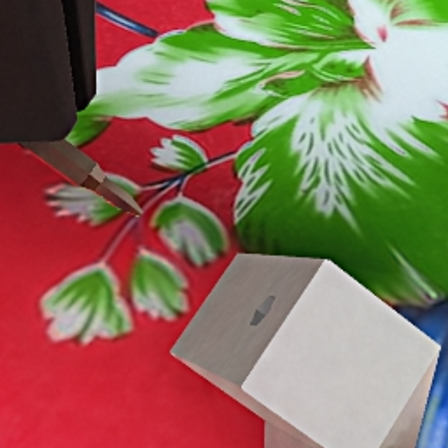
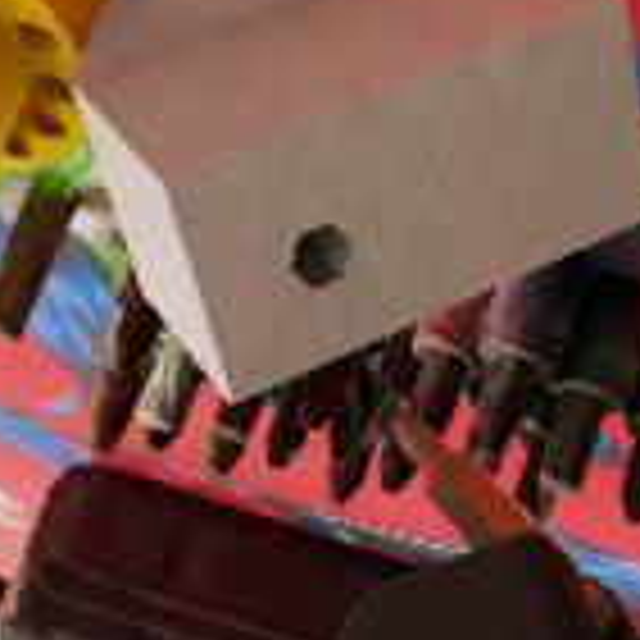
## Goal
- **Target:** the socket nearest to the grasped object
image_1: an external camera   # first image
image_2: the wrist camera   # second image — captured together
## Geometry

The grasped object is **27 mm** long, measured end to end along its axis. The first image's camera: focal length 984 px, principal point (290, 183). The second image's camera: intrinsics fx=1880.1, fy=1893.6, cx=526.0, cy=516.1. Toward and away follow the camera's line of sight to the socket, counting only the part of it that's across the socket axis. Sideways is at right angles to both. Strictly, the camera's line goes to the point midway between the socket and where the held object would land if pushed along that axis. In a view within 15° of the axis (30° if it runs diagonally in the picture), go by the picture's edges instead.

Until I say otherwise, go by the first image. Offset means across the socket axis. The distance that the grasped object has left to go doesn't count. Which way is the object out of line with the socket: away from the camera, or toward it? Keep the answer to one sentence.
It is out of line toward the camera.
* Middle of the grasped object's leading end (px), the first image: (141, 214)
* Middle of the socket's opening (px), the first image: (262, 310)
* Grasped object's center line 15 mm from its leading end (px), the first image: (50, 148)
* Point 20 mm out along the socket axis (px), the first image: (154, 230)
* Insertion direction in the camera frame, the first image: [0.76, 0.60, 0.25]
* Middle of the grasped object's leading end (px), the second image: (398, 419)
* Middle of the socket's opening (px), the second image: (321, 256)
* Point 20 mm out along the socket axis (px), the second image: (431, 369)
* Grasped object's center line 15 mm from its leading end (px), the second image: (496, 526)
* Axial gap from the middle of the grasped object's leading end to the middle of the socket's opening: 23.6 mm
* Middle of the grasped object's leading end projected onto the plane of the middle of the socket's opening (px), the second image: (271, 279)
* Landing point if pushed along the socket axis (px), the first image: (273, 312)
